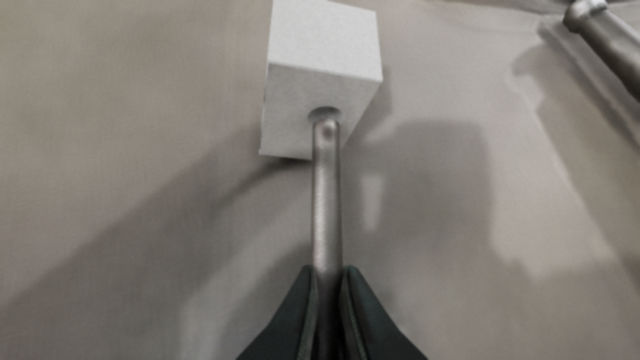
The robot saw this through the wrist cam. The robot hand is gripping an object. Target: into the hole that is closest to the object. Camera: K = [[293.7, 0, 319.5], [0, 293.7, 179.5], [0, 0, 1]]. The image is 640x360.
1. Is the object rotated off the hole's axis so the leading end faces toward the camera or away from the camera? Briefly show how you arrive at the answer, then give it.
If it were straight, the object would be seen about 56° from end-on
It's seen about 58° from end-on
Its tail end leans 58 - 56 = 2° away from the camera, so its leading end points toward the camera
Answer: toward
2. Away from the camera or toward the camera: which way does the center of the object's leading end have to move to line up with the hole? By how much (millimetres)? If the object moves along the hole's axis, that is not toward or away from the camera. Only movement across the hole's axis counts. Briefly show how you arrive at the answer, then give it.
Leading end at [326, 125], hole at [326, 118]
Gap along the axis ≈ 5.6 mm
Pushed straight in, it lands at [326, 113]
Its miss has a component of 4.8 px toward the camera
Scale that way ≈ 1.48 px/mm
Offset = 4.8 / 1.48 = 3.2 mm
Answer: away, 3.2 mm
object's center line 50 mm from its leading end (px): [326, 254]
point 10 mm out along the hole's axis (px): [326, 139]
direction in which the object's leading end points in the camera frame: [0.00, -0.93, 0.36]
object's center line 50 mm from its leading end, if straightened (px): [326, 253]
